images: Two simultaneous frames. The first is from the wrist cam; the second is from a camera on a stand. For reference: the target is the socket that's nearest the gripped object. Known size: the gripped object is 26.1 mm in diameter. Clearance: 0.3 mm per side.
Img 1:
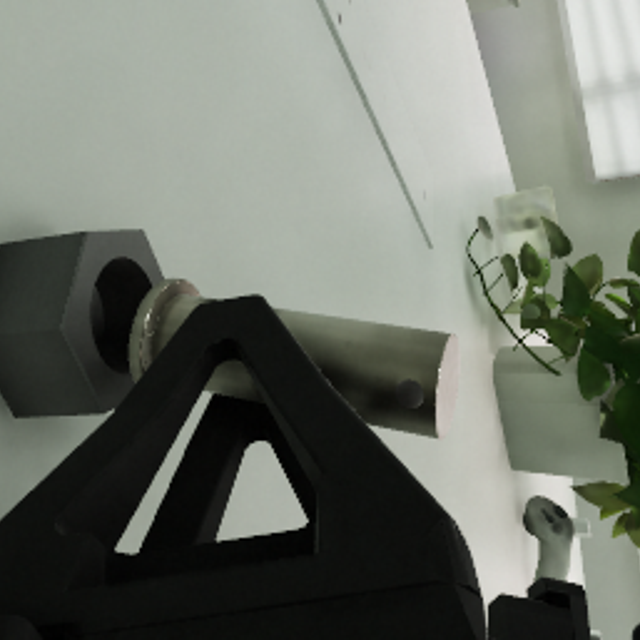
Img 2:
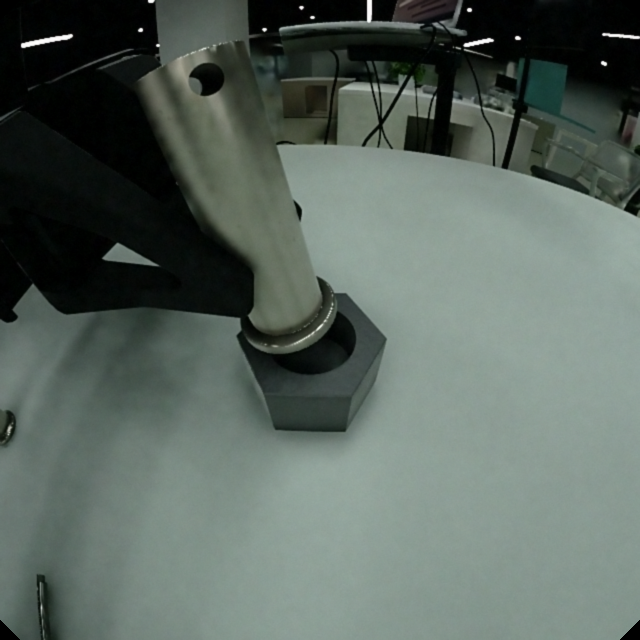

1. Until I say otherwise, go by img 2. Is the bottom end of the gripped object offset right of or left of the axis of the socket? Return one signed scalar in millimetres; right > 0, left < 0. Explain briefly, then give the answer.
Leading end at (289, 313), socket at (310, 336)
Gap along the axis ≈ 10.3 mm
Pushed straight in, it lands at (291, 338)
Its miss has a component of 19.1 px left
Scale that way ≈ 3.41 px/mm
Offset = 19.1 / 3.41 = 5.6 mm
So: -5.6

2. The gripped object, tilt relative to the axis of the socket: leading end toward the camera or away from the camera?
Away

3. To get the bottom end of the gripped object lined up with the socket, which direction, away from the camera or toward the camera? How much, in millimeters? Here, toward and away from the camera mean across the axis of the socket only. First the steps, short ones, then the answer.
Img 2: leading end at (289, 313), socket at (310, 336)
Img 1: leading end at (163, 336), socket at (126, 315)
Let g be the gap along the axis, d the offset away from img 2's camera, and s the offset to the right in img 2
s ≈ -5.6 mm
In img 2 it looks 6.1 mm out along the axis: 0.65 g + 0.76 d + 0.04 s = 6.1
In img 1 it looks 7.7 mm out along the axis: 0.83 g - 0.53 d + 0.19 s = 7.7
Solving: g = 10.3 mm, d = -0.5 mm
So: Away, 0.5 mm

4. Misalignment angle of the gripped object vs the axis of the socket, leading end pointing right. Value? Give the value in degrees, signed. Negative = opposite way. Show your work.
Leading end at (289, 313)
50 mm back along its center line: (213, 129)
If it were straight, that would be at (273, 114)
The difference has a component of 59.9 px left
At about 5.66 px/mm, that's 59.9 / 5.66 = 10.6 mm
Its back end leans asin(10.6 / 50) = 12° that way, so its leading end points right
So: +12
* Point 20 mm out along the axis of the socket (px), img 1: (203, 307)
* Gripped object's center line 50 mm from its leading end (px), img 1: (378, 373)
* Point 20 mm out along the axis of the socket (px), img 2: (309, 283)
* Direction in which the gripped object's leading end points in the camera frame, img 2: [0.21, 0.63, 0.75]
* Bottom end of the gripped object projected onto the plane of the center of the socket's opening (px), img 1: (124, 339)

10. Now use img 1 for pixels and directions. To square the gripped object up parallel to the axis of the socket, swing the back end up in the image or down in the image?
Up
